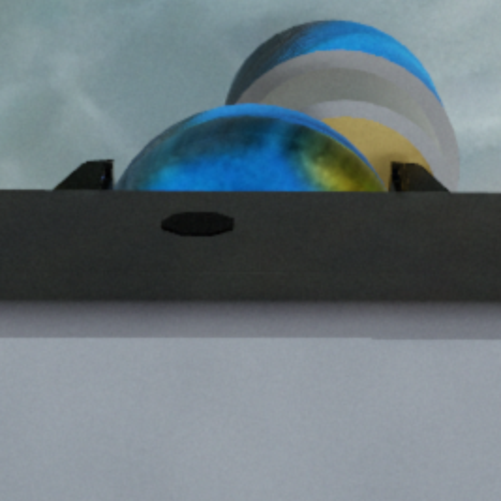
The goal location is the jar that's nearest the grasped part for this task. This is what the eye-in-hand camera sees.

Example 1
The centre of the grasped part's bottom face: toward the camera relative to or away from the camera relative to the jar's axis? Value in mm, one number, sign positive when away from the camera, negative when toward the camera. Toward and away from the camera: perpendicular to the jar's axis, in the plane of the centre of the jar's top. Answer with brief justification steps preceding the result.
Leading end at [250, 252], jar at [343, 210]
Gap along the axis ≈ 11.6 mm
Pushed straight on, it lands at [251, 218]
Its miss has a component of 3.4 px away from the camera
Scale that way ≈ 8.1 px/mm
Offset = 3.4 / 8.1 = 0.4 mm
So: 0.4
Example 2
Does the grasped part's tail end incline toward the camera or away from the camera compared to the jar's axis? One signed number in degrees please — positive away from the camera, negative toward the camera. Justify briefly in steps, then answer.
Leading end at [250, 252]
10 mm back along its center line: [249, 270]
If it were straight, that would be at [248, 285]
The difference has a component of 14.4 px toward the camera
At about 9.13 px/mm, that's 14.4 / 9.13 = 1.6 mm
Its tail end leans asin(1.6 / 10) = 9° that way, so its leading end points away from the camera
So: -9
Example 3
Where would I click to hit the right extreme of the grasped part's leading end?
[399, 244]
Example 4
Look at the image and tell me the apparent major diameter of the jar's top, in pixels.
229
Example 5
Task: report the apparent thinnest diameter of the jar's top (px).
216
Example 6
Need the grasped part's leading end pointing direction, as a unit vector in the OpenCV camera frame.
[-0.02, -0.01, 1.00]
